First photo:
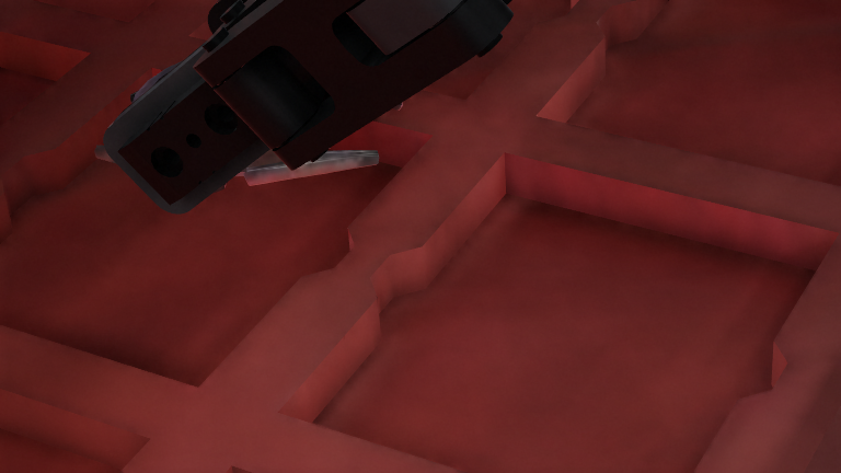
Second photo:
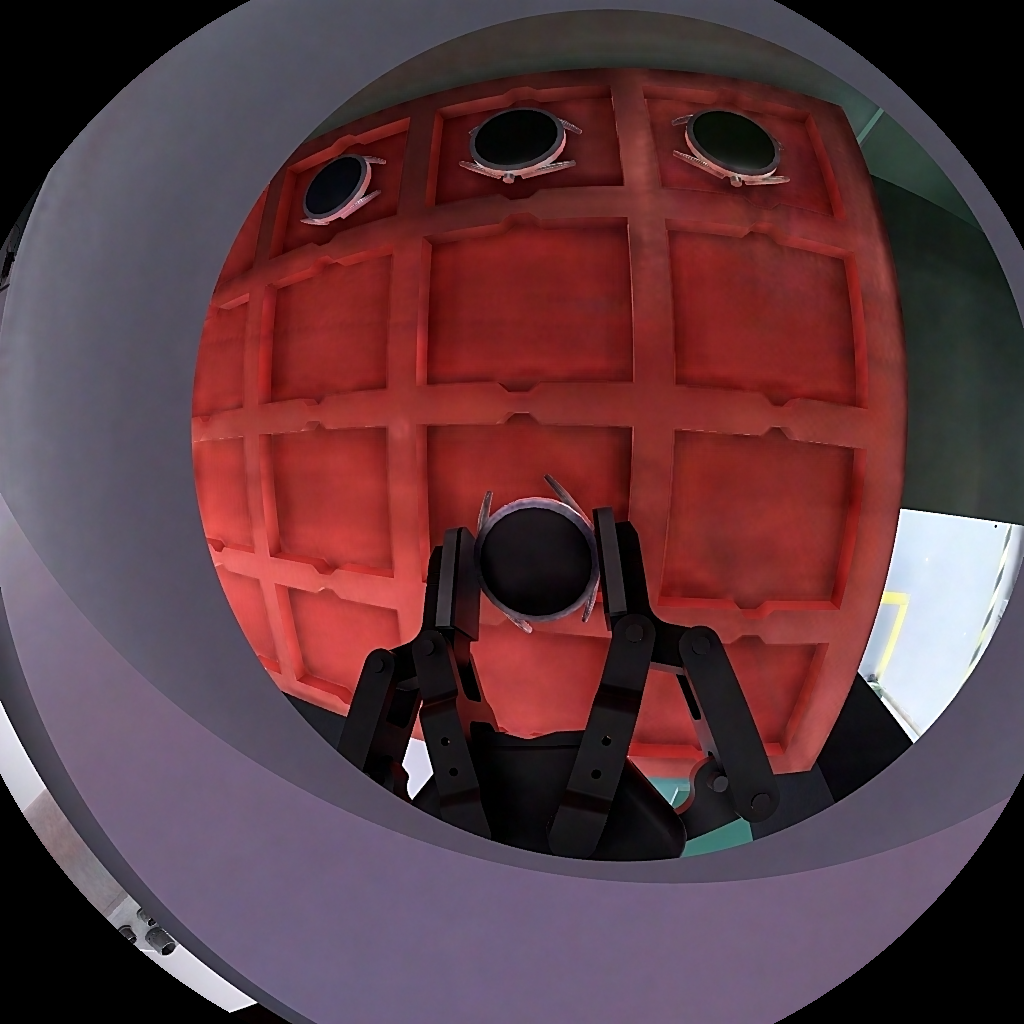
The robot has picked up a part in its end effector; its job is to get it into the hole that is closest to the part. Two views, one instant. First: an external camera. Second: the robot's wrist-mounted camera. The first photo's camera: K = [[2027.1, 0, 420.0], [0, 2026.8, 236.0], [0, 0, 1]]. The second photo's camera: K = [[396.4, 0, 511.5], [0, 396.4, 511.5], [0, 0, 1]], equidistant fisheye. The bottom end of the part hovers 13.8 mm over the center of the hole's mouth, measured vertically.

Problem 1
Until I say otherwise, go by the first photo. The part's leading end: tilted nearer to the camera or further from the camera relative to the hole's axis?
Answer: nearer
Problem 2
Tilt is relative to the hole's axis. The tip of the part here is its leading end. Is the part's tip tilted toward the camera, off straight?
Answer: Yes.
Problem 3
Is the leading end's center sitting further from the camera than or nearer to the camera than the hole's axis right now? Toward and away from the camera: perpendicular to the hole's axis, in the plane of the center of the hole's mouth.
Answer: further
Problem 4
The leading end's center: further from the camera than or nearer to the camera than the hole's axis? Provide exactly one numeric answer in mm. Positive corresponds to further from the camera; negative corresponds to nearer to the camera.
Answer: 1.2
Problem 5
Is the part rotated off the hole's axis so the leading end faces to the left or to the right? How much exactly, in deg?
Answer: right, 1 deg
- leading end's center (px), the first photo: (251, 137)
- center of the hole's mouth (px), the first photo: (171, 209)
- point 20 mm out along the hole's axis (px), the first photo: (158, 127)
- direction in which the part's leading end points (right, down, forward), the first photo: [0.09, 0.85, 0.52]
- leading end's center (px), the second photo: (538, 556)
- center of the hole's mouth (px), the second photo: (517, 512)
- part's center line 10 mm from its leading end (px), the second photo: (535, 563)
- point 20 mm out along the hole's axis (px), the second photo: (504, 522)
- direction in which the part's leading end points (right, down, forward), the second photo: [0.20, -0.14, 0.97]
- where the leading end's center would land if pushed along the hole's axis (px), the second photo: (545, 546)
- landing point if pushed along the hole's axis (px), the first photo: (259, 193)
